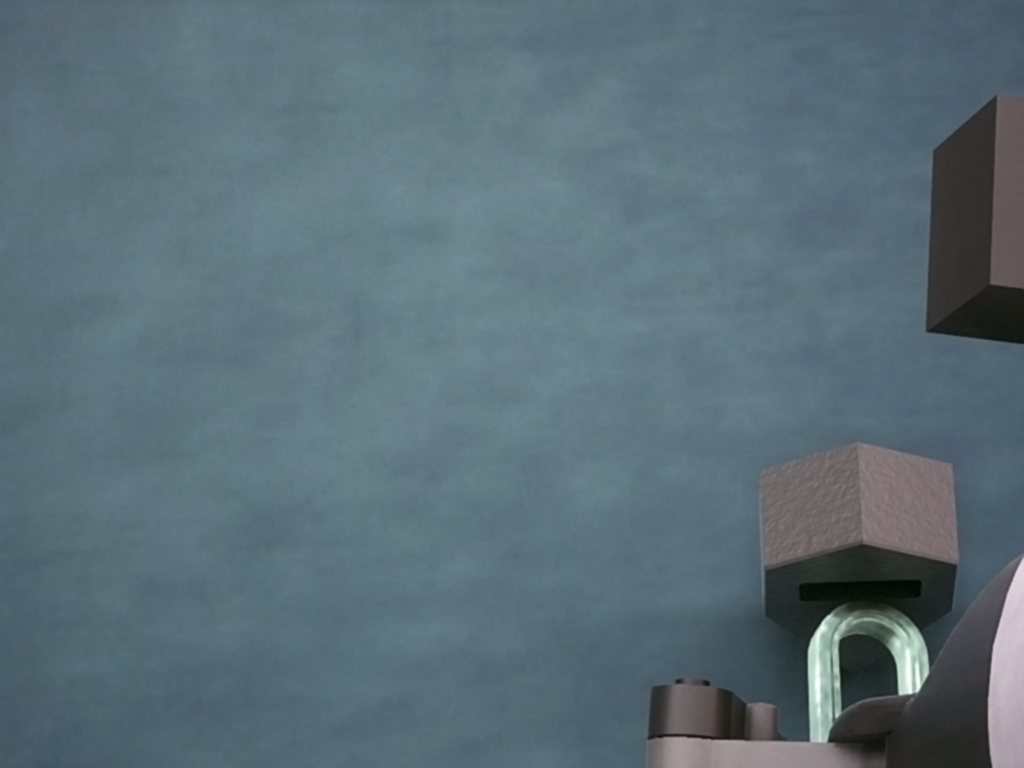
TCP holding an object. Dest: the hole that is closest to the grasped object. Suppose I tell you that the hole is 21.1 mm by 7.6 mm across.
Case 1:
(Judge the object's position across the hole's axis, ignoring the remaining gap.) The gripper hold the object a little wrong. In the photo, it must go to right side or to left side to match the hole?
Left side

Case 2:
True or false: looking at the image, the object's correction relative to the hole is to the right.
False

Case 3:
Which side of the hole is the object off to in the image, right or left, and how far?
Right, 1 mm

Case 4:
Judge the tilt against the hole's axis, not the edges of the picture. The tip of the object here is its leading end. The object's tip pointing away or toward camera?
away

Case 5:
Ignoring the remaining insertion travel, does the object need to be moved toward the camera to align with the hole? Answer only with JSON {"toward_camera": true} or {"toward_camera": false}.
{"toward_camera": true}

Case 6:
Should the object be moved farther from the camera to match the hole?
No

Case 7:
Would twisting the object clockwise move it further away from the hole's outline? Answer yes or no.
Yes

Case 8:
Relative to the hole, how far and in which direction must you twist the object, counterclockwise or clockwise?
Twist it 16° counterclockwise.

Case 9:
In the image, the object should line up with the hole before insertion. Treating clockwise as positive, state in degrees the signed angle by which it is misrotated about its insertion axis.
+16°
